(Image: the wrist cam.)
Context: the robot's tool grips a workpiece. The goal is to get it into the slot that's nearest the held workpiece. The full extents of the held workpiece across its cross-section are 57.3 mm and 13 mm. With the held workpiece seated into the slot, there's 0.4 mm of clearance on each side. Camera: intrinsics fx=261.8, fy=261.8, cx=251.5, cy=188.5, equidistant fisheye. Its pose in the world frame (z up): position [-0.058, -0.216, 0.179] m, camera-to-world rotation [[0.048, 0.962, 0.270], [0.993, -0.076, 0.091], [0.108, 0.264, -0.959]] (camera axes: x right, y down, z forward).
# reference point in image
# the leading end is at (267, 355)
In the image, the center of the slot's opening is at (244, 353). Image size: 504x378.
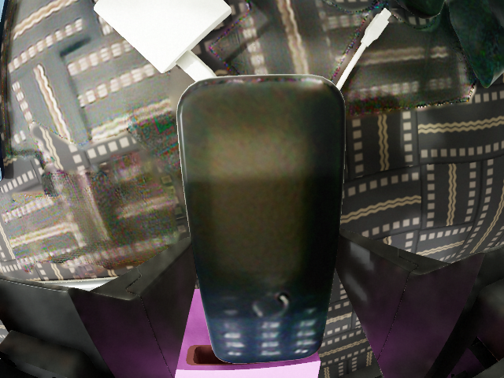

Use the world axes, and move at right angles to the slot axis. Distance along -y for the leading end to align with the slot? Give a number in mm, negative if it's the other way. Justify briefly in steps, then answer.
Move right ≈ -12.4 mm, along [-0.01, 1.00, 0.06]
Move farther from the camera ≈ 3.1 mm, along [0.00, 0.06, -1.00]
y: -12.4 × 1.0 + 3.1 × 0.06 = -12.2 mm
Answer: 12.2
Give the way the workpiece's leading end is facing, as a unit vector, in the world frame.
[1.00, 0.00, -0.04]
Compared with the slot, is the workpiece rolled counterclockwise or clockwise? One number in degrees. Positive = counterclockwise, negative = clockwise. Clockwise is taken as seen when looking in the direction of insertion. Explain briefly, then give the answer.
Across its leading end, its midline runs from (227, 356) to (307, 351)
Matched to the slot, that would run from (227, 357) to (306, 350)
So it's rolled about 1° clockwise
Answer: -1
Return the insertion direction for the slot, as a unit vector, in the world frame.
[1.00, 0.01, 0.00]
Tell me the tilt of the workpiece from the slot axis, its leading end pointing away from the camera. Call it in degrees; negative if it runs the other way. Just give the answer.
2
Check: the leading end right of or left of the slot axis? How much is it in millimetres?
Right, 12.4 mm
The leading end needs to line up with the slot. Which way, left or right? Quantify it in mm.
Left, 12.4 mm
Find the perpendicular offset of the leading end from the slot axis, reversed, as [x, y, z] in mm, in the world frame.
[0.1, -12.2, -3.7]
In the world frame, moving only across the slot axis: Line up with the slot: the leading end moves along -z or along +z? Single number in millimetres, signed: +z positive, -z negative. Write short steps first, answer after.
Move right ≈ -12.4 mm, along [-0.01, 1.00, 0.06]
Move farther from the camera ≈ 3.1 mm, along [0.00, 0.06, -1.00]
z: -12.4 × 0.06 + 3.1 × -1.0 = -3.8 mm
Answer: -3.8
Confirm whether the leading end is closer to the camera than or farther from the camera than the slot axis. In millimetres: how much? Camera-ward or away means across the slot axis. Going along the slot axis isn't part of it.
Closer, 3.1 mm
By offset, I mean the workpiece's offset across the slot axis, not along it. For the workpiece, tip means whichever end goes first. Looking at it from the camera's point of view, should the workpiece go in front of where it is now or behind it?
behind
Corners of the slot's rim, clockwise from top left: (195, 346), (294, 340), (298, 357), (192, 364)
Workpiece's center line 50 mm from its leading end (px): (266, 289)
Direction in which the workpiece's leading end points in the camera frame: [0.04, 0.95, 0.31]
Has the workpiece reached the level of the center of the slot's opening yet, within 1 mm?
Yes
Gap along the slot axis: 0.6 mm
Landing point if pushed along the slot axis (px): (267, 356)
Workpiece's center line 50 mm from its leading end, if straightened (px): (264, 287)
